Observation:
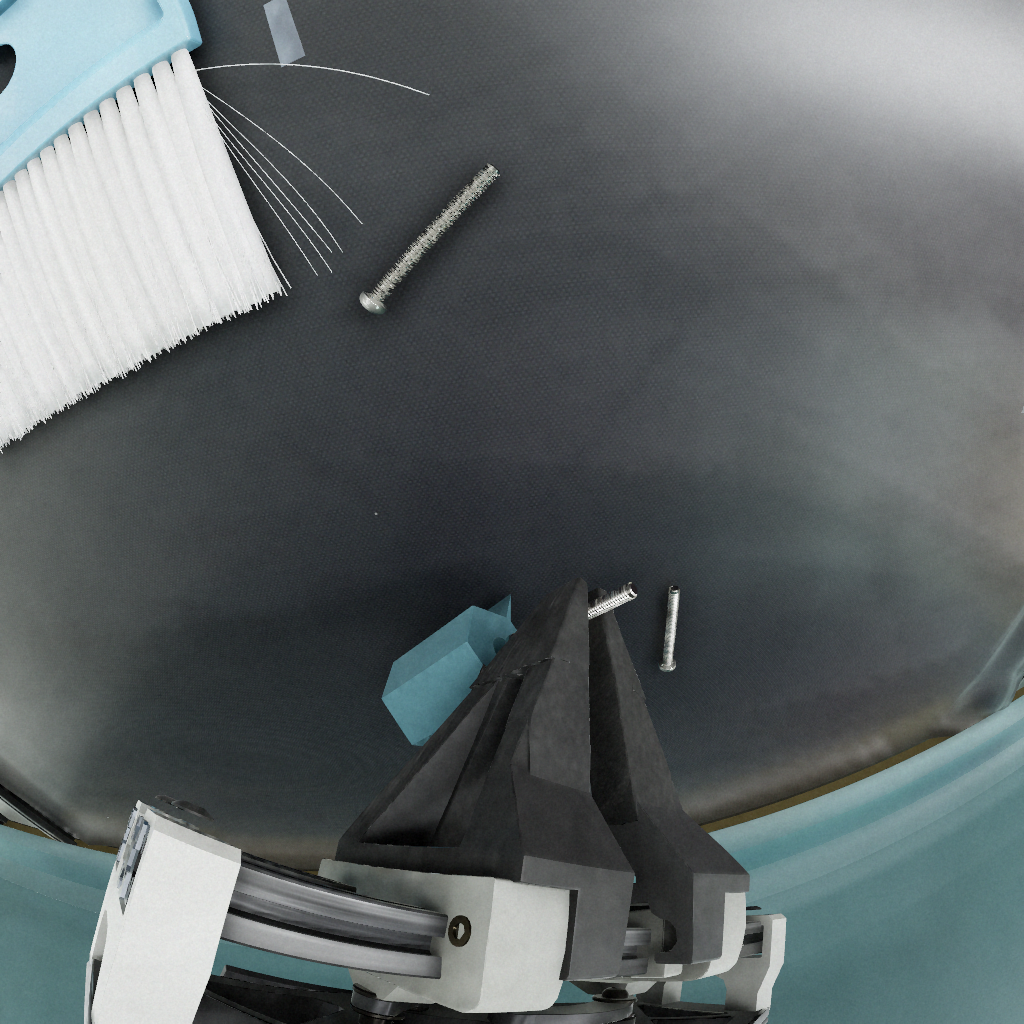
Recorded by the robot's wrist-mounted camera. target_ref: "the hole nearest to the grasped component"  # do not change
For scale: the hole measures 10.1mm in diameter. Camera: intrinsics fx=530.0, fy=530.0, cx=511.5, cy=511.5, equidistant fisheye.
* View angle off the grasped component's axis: 47°
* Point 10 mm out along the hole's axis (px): [532, 635]
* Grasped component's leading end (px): [511, 647]
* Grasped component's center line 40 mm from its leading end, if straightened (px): [629, 567]
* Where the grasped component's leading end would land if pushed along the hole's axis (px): [504, 652]
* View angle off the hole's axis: 61°
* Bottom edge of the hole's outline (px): [515, 667]
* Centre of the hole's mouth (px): [505, 652]
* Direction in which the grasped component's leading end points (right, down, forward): [-0.66, 0.47, 0.59]
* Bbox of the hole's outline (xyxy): [493, 637, 517, 668]
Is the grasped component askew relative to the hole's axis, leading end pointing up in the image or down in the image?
Up
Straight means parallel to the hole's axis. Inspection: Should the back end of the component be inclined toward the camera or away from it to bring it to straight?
The back end should be inclined 16° away from the camera.
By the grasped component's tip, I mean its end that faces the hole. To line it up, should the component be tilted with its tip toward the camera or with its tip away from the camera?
Tilt it 16° with its tip toward the camera.
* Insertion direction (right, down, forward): [-0.74, 0.59, 0.33]
